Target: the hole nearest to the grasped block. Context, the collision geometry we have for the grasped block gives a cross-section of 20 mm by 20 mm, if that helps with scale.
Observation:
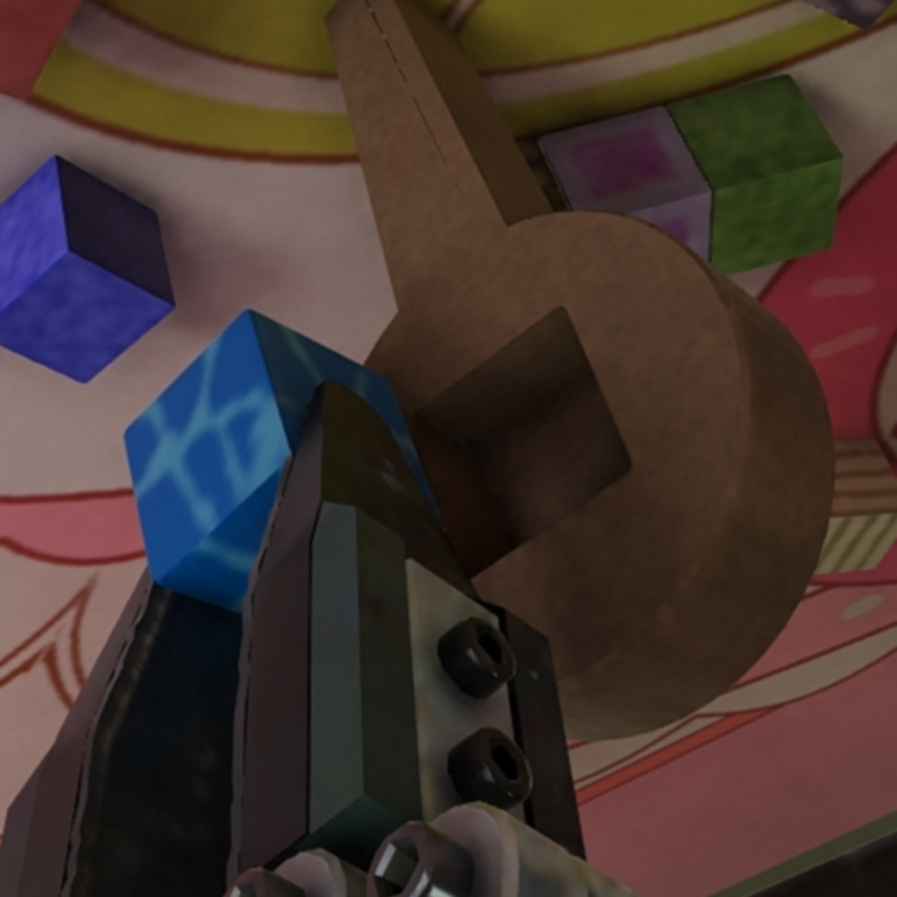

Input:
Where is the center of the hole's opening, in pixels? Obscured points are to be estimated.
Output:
x=514, y=440

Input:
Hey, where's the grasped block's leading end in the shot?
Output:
x=350, y=507

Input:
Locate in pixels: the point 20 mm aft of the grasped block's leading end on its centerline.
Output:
x=198, y=442

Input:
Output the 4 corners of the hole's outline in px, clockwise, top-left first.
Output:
x=409, y=416, x=563, y=302, x=634, y=468, x=462, y=584

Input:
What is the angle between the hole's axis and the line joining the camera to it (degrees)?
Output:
42°

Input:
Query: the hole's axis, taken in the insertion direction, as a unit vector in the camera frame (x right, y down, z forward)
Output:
[0.65, 0.41, 0.64]

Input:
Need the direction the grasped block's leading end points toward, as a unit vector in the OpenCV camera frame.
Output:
[0.70, 0.40, 0.59]

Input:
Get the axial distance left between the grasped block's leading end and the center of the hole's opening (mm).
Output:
8.2 mm

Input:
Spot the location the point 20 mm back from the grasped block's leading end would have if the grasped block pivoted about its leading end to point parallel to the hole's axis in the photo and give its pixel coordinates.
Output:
x=208, y=441

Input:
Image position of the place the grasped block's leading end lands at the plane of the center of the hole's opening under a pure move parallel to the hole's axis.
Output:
x=402, y=531

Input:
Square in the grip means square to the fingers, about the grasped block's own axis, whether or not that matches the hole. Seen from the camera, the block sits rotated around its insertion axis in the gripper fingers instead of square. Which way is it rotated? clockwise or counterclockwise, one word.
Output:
counterclockwise

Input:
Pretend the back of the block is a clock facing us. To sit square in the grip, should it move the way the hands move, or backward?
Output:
It should move the way the hands move, 2°.

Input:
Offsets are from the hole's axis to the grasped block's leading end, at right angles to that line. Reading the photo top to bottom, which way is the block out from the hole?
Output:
Toward the bottom

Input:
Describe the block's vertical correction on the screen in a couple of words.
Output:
Move it up

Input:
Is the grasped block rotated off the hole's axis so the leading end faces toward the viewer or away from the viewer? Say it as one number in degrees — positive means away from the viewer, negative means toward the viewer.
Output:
-4

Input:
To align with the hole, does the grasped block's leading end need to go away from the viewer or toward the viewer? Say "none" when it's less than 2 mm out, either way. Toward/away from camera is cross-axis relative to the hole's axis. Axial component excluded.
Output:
Toward

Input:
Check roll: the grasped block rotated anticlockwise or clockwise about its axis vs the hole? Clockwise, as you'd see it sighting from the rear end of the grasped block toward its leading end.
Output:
Anticlockwise

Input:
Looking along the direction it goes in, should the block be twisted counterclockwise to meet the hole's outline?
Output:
No.

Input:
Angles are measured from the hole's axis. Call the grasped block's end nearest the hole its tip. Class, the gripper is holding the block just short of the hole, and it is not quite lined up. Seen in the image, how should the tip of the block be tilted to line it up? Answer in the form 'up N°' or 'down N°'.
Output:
down 2°

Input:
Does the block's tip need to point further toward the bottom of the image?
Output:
Yes

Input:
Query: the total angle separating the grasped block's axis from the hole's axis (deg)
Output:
4°
